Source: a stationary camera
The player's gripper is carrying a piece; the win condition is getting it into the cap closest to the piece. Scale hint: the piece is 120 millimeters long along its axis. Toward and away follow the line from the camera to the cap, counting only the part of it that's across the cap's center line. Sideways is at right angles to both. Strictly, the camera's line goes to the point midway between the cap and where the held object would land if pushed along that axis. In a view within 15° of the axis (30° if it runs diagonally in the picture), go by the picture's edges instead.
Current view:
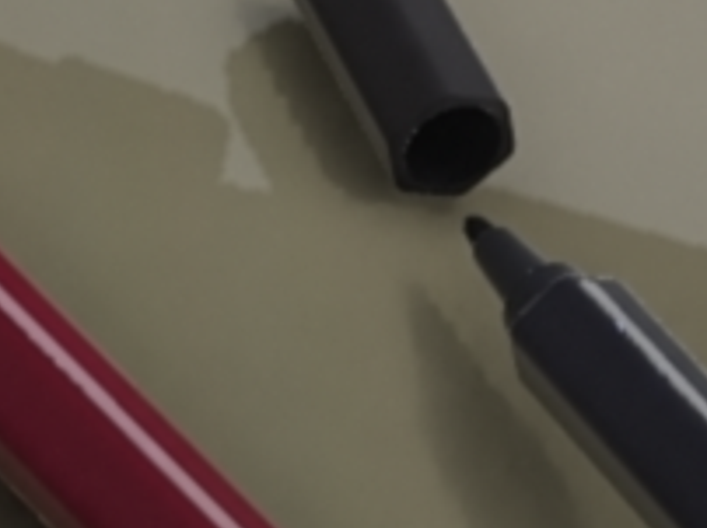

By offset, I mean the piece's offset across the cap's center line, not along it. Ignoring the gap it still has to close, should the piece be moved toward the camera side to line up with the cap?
No
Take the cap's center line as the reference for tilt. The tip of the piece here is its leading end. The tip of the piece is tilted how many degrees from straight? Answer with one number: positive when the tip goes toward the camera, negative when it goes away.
-6°
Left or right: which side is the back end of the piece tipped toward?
Right
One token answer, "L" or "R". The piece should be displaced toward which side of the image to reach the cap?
R
